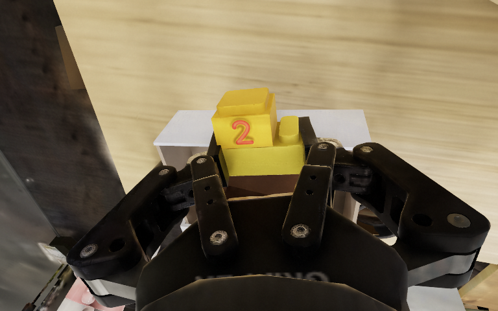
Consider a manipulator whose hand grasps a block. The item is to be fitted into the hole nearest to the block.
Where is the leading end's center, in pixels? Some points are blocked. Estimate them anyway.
x=266, y=160

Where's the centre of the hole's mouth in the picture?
x=254, y=209

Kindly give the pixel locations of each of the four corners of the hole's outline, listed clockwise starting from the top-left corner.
x=226, y=185, x=290, y=199, x=287, y=237, x=215, y=220

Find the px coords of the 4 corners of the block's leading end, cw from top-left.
x=234, y=149, x=304, y=146, x=304, y=174, x=224, y=176

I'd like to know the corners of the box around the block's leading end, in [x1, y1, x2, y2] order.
[224, 146, 304, 176]

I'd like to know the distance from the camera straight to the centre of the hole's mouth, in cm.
20.1 cm

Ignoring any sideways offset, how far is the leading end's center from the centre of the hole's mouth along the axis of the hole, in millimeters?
43.5 mm

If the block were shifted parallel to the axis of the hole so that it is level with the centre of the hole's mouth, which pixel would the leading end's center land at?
x=254, y=204

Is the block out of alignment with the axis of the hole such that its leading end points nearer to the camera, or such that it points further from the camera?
nearer

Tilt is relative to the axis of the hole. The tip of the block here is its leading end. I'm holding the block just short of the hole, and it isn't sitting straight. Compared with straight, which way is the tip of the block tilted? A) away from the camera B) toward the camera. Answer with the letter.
B

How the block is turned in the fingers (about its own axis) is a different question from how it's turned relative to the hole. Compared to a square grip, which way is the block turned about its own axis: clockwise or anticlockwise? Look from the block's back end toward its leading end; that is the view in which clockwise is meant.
clockwise

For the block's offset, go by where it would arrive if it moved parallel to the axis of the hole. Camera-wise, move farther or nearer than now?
Nearer

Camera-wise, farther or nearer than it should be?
Farther

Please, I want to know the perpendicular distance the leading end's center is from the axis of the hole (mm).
4.9
